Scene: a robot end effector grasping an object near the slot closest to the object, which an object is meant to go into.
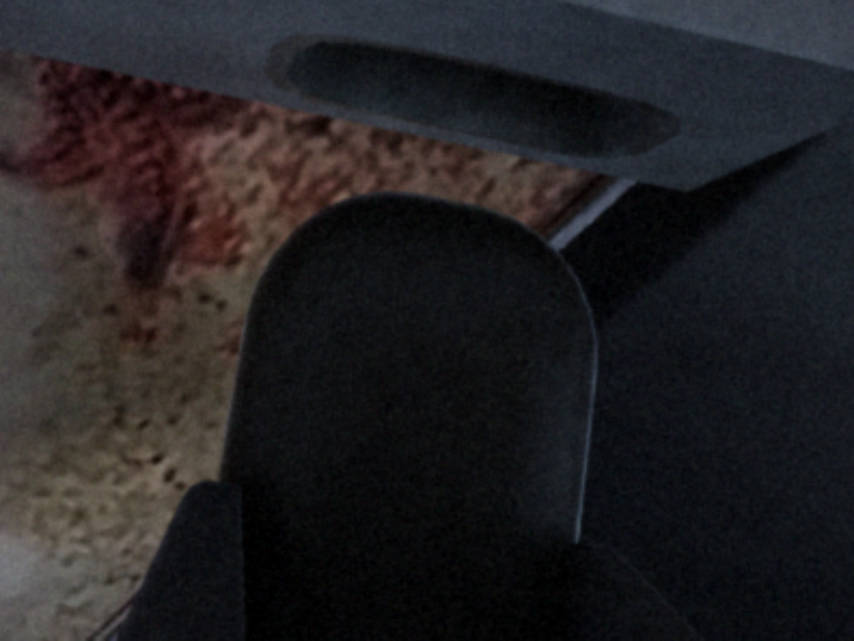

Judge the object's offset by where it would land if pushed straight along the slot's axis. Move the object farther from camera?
No

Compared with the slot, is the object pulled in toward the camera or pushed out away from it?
Pushed out

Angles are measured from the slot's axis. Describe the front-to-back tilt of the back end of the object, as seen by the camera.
Leaning away from the camera

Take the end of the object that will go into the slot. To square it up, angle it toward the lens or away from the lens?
Away from the lens

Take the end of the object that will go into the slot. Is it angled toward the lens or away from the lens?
Toward the lens

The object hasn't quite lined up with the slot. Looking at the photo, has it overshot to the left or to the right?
It has overshot to the left.
